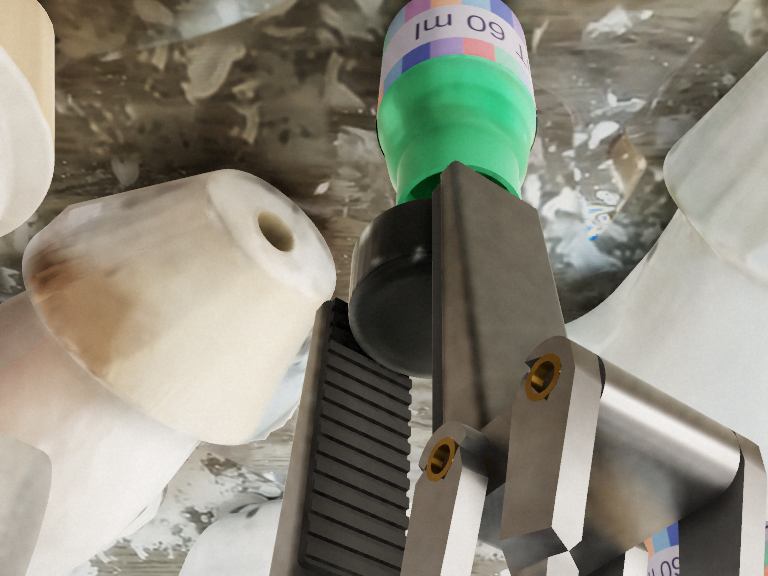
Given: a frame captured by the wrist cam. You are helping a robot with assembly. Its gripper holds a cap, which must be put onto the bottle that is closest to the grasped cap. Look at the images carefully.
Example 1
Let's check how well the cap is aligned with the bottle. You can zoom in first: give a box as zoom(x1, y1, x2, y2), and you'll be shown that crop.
zoom(240, 100, 580, 440)
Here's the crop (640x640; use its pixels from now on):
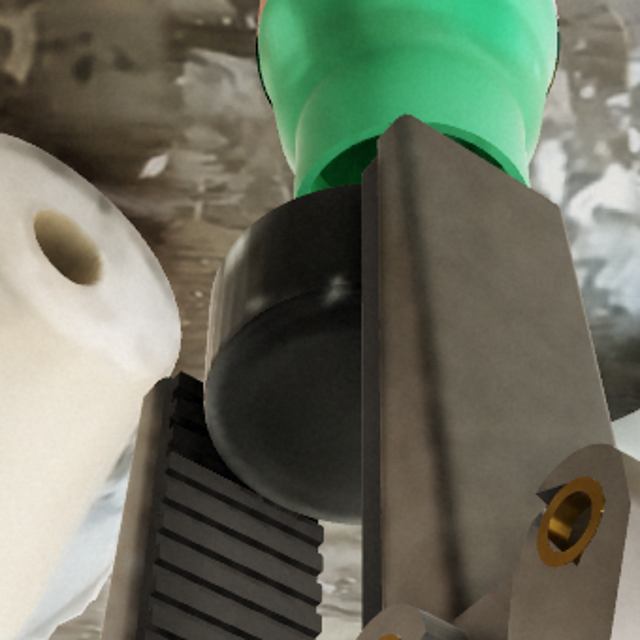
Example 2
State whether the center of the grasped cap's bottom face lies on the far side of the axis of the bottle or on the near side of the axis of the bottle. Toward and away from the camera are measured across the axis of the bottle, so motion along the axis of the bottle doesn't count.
far side
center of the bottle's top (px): x=412, y=222
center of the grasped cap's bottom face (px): x=369, y=311
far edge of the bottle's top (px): x=412, y=315
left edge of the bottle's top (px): x=291, y=224
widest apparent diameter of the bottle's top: 243 px
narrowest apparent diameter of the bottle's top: 193 px
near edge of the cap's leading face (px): x=366, y=181
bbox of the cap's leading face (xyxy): [210, 181, 529, 425]
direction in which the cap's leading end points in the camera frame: [0.04, -0.66, 0.75]
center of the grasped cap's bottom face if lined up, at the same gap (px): x=414, y=295
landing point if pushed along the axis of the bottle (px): x=369, y=237
